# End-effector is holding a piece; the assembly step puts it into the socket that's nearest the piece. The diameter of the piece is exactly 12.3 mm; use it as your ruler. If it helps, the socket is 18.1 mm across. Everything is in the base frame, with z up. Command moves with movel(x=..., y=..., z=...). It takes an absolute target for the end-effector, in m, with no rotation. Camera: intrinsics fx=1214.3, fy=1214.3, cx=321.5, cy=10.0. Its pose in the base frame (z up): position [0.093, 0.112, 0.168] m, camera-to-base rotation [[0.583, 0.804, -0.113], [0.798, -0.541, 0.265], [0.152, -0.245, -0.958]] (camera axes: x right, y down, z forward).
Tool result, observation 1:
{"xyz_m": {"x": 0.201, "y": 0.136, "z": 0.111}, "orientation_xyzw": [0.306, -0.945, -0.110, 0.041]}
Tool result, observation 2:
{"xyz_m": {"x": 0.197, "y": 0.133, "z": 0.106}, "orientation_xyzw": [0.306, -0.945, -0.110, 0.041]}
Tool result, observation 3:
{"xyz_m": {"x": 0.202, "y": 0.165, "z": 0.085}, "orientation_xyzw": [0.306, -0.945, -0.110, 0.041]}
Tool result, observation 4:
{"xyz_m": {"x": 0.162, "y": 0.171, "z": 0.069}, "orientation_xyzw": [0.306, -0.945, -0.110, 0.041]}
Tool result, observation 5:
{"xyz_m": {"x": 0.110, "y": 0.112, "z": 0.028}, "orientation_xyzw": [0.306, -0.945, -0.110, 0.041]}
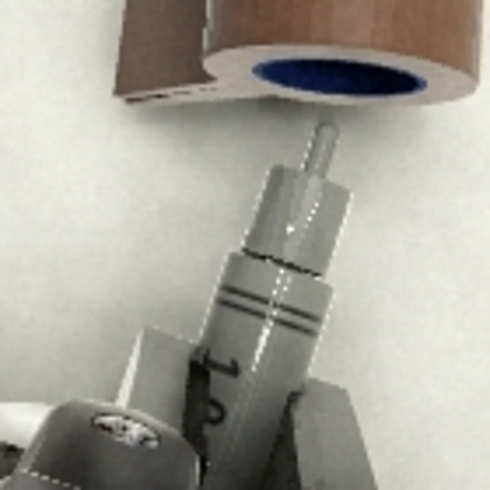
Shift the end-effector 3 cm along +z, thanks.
movel(x=0.110, y=0.112, z=0.058)
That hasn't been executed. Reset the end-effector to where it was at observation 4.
movel(x=0.162, y=0.171, z=0.069)
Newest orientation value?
[0.306, -0.945, -0.110, 0.041]
